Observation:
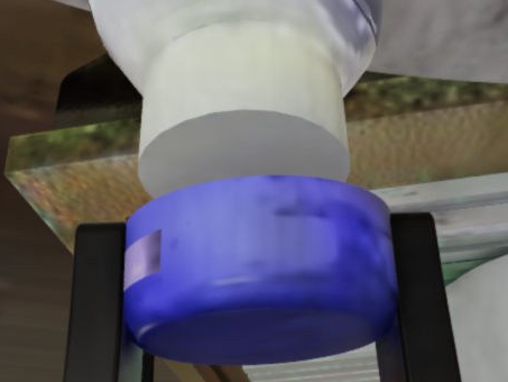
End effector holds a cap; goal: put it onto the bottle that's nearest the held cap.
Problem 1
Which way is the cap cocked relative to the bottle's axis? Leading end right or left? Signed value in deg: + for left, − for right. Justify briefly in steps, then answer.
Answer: Leading end at (257,226)
10 mm back along its center line: (261,290)
If it were straight, that would be at (260,287)
The difference has a component of 0.8 px right
At about 6.87 px/mm, that's 0.8 / 6.87 = 0.1 mm
Its tail end leans asin(0.1 / 10) = 1° that way, so its leading end points left
Answer: 1

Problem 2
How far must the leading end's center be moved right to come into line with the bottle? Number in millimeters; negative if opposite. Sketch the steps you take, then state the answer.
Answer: Leading end at (257,226), bottle at (244,173)
Gap along the axis ≈ 15.0 mm
Pushed straight on, it lands at (254,145)
Its miss has a component of 10.9 px right
Scale that way ≈ 5.97 px/mm
Offset = 10.9 / 5.97 = 1.8 mm
Answer: -1.8

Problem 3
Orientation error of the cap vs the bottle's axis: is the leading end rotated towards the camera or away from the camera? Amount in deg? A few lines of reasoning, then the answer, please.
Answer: Leading end at (257,226)
10 mm back along its center line: (261,290)
If it were straight, that would be at (260,287)
The difference has a component of 3.8 px away from the camera
At about 2.87 px/mm, that's 3.8 / 2.87 = 1.3 mm
Its tail end leans asin(1.3 / 10) = 7° that way, so its leading end points towards the camera
Answer: 7° towards

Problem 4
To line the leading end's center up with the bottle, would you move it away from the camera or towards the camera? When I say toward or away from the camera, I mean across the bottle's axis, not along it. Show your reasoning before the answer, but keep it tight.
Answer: Leading end at (257,226), bottle at (244,173)
Gap along the axis ≈ 15.0 mm
Pushed straight on, it lands at (254,145)
Its miss has a component of 28.1 px towards the camera
Scale that way ≈ 3.32 px/mm
Offset = 28.1 / 3.32 = 8.5 mm
Answer: away

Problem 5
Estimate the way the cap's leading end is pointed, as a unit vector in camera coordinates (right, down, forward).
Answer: [-0.05, -0.89, 0.45]

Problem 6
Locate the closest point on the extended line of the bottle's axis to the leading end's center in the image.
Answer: (247,252)
